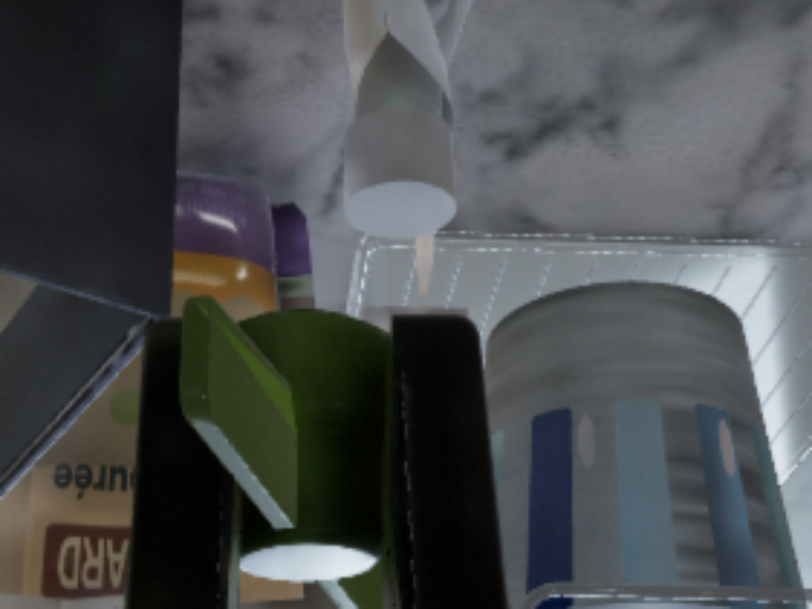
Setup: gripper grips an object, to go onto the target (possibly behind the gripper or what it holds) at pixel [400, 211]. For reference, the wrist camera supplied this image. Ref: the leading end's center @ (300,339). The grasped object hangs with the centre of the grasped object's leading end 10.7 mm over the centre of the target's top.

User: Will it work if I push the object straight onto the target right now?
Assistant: Not yet. Move the object 8.8 mm right and 3.5 mm towards the camera. Then guide it straight on.
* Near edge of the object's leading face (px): (297,296)
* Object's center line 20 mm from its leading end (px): (302,558)
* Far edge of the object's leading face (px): (303,377)
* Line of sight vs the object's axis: 66°
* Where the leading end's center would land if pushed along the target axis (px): (301,232)
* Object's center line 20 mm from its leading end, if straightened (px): (298,555)
